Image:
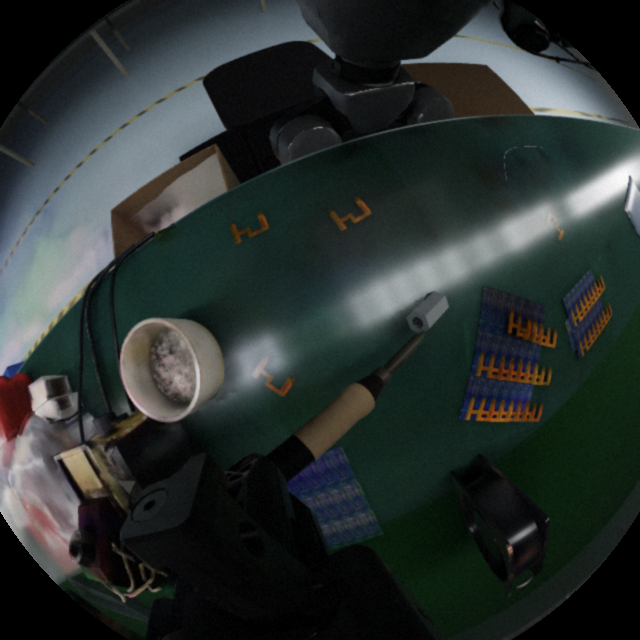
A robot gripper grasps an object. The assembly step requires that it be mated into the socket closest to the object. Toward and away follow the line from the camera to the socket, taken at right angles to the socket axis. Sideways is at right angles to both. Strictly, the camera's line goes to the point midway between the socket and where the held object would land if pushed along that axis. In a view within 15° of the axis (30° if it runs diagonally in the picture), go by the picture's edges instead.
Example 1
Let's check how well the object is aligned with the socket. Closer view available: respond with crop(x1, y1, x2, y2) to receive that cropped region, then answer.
crop(380, 280, 480, 380)
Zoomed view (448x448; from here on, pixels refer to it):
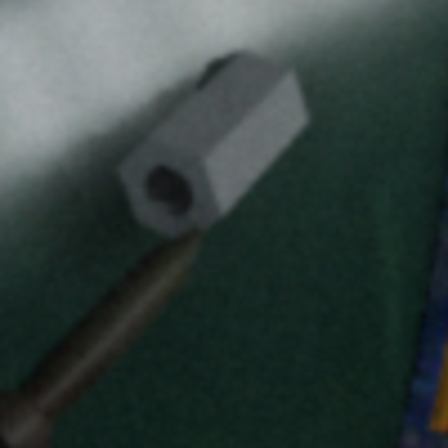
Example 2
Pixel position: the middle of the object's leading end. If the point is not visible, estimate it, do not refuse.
(200, 230)
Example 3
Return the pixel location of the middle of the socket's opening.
(168, 191)
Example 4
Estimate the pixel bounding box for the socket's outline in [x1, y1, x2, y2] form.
[145, 166, 192, 215]
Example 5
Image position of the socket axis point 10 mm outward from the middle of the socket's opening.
(139, 219)
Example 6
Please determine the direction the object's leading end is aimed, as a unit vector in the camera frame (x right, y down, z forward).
[0.71, -0.44, 0.56]
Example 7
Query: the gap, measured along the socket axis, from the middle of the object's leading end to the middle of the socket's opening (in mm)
1.4 mm
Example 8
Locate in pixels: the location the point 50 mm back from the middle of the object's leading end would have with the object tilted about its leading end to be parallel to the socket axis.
(28, 403)
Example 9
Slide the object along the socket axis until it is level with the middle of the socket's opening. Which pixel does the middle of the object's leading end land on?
(204, 226)
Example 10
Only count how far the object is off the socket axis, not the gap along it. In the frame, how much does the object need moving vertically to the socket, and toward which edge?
8.5 mm, toward the top edge
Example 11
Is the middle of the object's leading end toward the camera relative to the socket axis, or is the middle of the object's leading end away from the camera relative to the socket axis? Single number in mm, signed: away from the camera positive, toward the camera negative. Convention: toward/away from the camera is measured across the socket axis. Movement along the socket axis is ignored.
-0.4
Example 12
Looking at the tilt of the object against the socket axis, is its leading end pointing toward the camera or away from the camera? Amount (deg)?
Away, 3°
